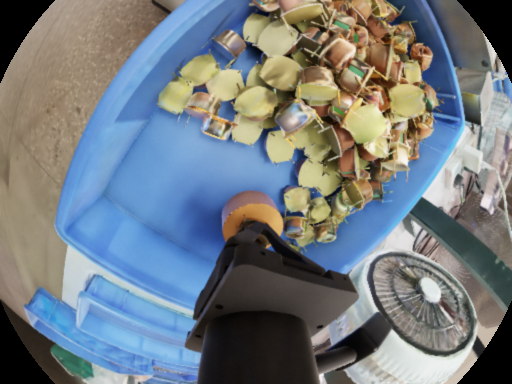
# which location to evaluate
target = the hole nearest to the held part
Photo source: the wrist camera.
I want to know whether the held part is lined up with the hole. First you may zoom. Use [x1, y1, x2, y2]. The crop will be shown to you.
[220, 180, 320, 280]
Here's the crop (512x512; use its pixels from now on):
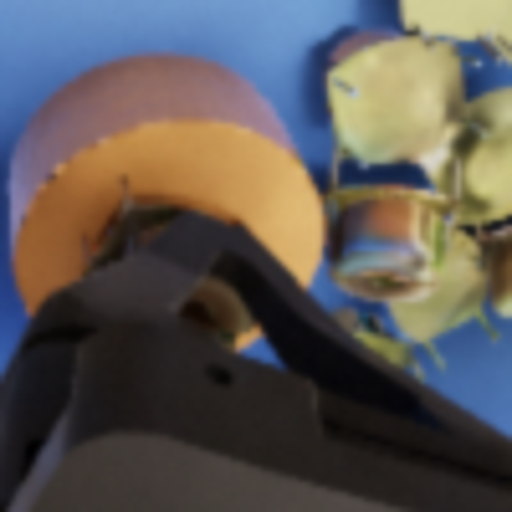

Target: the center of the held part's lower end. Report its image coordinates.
(165, 231)

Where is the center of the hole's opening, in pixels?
(172, 259)

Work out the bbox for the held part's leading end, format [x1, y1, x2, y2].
[81, 172, 248, 284]

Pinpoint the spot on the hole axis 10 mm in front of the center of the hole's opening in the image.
(180, 289)

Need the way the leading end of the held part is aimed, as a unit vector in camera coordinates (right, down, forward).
[-0.16, -0.43, 0.89]

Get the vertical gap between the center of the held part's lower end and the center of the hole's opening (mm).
2.0 mm

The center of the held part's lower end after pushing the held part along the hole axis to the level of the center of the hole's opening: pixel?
(163, 225)

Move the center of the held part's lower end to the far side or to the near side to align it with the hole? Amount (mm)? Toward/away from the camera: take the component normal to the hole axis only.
Far side, 9.0 mm
